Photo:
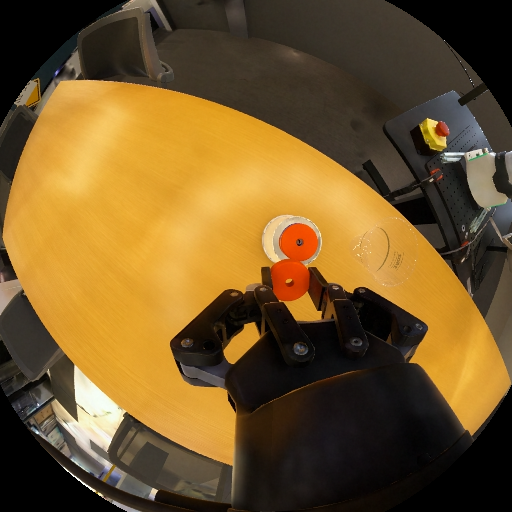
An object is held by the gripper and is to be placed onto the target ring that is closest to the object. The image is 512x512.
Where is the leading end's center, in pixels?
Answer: (287, 278)

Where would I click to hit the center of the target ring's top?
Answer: (299, 242)

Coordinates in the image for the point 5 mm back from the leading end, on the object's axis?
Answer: (288, 280)

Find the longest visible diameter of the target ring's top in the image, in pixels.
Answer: 38

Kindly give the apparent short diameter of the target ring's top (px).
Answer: 36

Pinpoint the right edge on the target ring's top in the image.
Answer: (318, 242)

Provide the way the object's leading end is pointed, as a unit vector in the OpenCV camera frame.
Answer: [-0.02, -0.31, 0.95]

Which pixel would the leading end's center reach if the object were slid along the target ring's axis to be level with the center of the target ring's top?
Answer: (285, 274)

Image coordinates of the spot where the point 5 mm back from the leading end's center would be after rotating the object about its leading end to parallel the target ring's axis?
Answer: (288, 279)

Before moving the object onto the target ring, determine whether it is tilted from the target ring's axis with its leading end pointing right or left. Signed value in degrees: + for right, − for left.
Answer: -4

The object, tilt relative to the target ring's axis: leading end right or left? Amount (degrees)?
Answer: 4 deg left

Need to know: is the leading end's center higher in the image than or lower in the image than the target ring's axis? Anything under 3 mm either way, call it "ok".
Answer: lower

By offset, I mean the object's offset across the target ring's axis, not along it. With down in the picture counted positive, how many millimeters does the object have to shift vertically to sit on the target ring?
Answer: -31.1 mm

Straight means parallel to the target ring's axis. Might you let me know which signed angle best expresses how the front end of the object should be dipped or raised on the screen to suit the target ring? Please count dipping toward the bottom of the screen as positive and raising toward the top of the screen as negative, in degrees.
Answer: +13°

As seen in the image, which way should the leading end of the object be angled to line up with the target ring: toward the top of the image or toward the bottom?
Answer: bottom
